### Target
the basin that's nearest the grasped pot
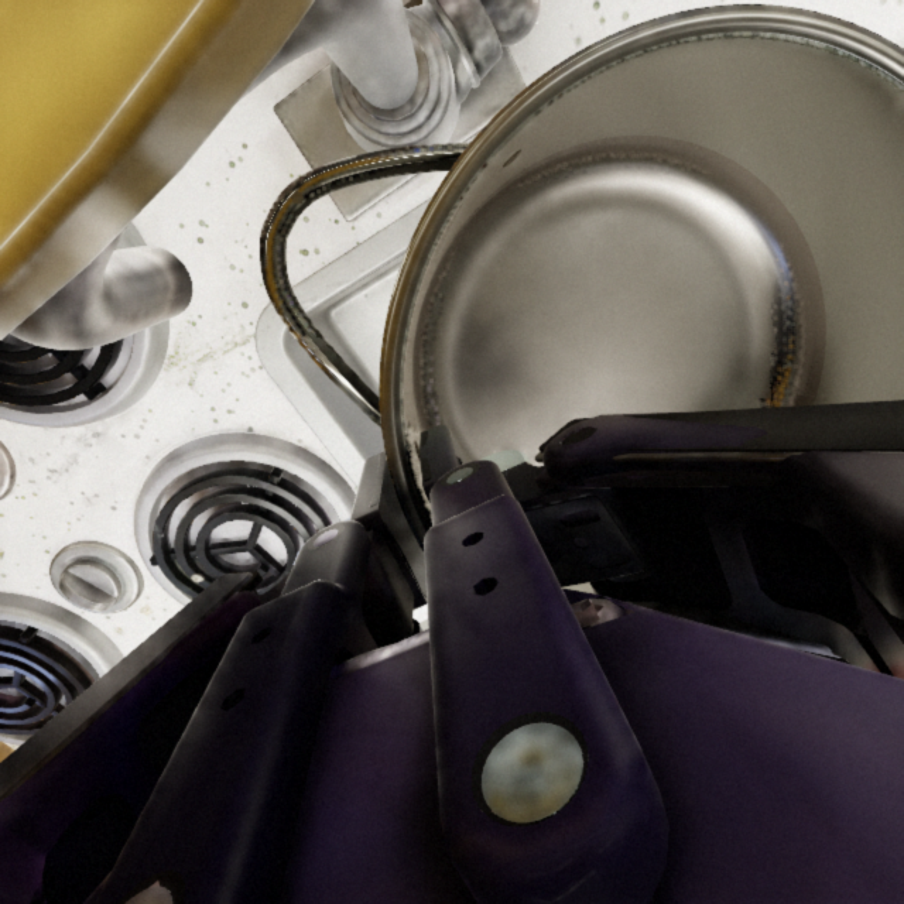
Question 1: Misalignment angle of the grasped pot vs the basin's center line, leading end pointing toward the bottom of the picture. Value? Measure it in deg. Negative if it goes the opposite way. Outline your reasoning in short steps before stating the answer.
Leading end at [603, 365]
50 mm back along its center line: [685, 385]
If it were straight, that would be at [665, 433]
The difference has a component of 47.3 px toward the top of the picture
At about 4.31 px/mm, that's 47.3 / 4.31 = 11.0 mm
Its rear end leans asin(11.0 / 50) = 13° that way, so its leading end points toward the bottom of the picture
Answer: 13

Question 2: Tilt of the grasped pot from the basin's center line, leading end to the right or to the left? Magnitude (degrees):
left, 3°

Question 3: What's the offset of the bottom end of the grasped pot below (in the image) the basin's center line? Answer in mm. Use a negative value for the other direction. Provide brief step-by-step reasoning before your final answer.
Leading end at [603, 365], basin at [544, 356]
Gap along the axis ≈ 111.5 mm
Pushed straight in, it lands at [540, 295]
Its miss has a component of 60.5 px toward the top of the picture
Scale that way ≈ 1.99 px/mm
Offset = 60.5 / 1.99 = 30.4 mm
Answer: -30.4

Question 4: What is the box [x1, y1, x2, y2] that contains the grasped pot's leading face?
[433, 179, 767, 525]

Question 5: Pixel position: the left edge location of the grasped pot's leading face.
[432, 367]

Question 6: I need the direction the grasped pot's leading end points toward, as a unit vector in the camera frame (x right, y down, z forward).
[-0.08, -0.24, 0.97]
